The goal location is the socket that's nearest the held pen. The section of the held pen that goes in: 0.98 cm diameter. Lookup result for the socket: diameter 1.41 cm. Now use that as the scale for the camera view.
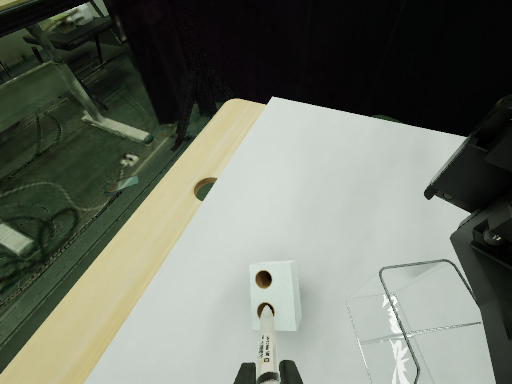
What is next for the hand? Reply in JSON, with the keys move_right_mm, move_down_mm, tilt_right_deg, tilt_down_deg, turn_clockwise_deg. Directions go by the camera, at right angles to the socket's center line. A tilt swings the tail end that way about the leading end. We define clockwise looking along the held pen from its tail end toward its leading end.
{"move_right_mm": -1.8, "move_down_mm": 4.3, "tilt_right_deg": -13, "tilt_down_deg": -7, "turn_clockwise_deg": 0}
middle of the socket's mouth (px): (265, 312)
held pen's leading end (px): (266, 307)
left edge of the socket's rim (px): (257, 311)
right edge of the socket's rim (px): (274, 312)
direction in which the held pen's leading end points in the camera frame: [0.04, 0.11, 0.99]
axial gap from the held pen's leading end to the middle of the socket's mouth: 2.8 mm
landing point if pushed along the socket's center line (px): (267, 306)
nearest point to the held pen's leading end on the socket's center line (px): (264, 312)
